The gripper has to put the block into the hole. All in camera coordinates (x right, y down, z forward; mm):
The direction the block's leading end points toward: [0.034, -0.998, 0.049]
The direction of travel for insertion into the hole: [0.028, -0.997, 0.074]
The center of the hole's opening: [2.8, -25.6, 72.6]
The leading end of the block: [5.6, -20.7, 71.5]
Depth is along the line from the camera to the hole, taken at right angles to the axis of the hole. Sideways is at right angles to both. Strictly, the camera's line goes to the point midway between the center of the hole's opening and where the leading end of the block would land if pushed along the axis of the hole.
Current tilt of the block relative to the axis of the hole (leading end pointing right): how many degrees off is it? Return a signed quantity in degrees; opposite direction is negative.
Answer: 0.4
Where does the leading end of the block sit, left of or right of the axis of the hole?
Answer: right
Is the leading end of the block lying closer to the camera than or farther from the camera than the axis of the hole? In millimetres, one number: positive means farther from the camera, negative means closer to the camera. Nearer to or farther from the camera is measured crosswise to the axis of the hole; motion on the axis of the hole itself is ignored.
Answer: -0.6
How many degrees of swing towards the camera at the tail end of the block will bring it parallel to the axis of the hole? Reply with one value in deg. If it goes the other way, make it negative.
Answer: 1.4
